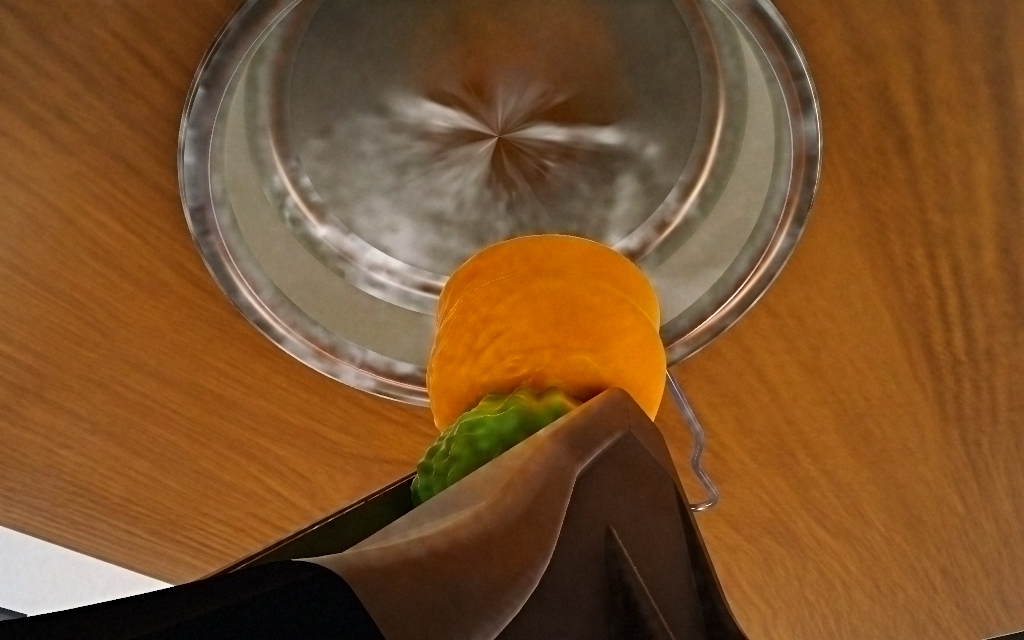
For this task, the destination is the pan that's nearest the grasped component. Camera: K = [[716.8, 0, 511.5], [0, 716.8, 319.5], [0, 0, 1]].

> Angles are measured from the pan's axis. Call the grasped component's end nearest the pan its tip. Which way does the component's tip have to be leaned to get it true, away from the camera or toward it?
Toward
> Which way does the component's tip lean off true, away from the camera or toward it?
Away
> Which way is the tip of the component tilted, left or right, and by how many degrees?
Right, 5 degrees
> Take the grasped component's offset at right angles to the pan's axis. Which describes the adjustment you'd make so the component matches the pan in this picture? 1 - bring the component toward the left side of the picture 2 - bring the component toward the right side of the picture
1
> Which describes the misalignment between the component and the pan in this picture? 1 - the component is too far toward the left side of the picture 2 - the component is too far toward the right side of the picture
2
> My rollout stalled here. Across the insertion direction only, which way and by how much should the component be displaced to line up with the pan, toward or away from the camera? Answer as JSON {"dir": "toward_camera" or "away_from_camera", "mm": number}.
{"dir": "toward_camera", "mm": 17}
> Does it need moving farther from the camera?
No.
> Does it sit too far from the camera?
Yes.
